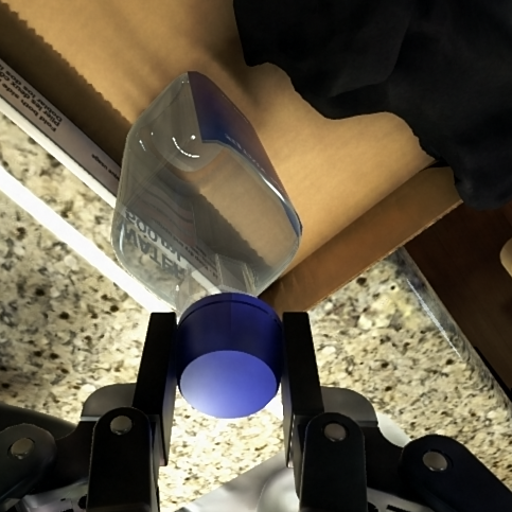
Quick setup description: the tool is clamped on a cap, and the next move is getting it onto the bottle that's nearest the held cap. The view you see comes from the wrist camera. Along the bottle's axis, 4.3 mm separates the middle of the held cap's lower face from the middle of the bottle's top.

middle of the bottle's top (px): (219, 320)
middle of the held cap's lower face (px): (229, 334)
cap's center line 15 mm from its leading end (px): (228, 369)
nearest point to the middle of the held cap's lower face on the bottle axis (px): (221, 329)
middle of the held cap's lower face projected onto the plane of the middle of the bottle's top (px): (228, 325)
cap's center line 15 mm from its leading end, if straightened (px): (235, 370)
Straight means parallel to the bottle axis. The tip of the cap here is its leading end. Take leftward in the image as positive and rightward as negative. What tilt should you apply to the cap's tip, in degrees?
8°
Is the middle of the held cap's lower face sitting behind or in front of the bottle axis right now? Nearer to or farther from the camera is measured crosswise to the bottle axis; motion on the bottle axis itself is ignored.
behind
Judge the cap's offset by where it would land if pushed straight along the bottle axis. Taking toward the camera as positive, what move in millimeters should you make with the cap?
2 mm
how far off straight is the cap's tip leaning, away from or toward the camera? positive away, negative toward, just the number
+2°
